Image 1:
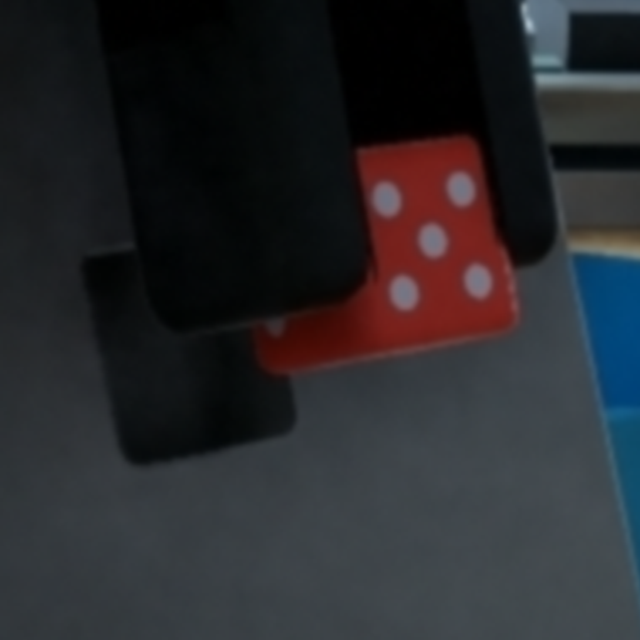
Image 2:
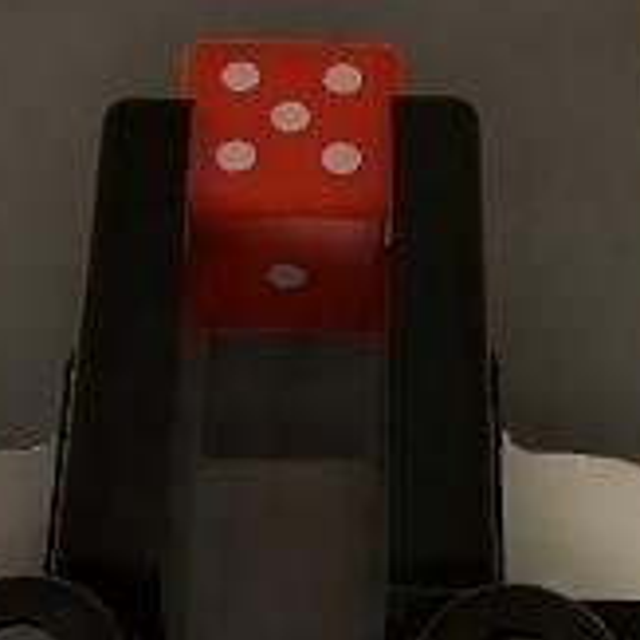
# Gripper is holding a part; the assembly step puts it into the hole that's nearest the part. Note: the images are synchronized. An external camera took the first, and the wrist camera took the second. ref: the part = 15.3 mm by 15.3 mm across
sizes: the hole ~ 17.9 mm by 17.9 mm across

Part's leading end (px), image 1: [316, 269]
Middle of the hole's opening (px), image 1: [191, 343]
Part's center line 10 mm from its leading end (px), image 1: [391, 250]
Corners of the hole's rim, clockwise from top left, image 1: [77, 250], [256, 221], [301, 432], [123, 469]
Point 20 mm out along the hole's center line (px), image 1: [337, 306]
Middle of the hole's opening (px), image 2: [292, 359]
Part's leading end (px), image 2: [289, 253]
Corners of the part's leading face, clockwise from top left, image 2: [191, 168], [394, 173], [394, 343], [178, 337]
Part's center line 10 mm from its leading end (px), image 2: [290, 166]
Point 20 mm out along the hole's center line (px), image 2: [285, 207]
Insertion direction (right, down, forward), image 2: [0.01, 0.66, 0.75]
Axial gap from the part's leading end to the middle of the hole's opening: 18.8 mm
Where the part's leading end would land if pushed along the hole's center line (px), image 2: [295, 393]
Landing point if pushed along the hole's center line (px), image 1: [180, 305]
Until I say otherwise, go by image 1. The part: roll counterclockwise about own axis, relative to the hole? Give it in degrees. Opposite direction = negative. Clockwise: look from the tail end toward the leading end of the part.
-1.1
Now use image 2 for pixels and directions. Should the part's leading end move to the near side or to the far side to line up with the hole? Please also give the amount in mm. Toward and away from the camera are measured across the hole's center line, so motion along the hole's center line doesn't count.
Far side, 3.2 mm
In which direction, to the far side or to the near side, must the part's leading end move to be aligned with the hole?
Far side
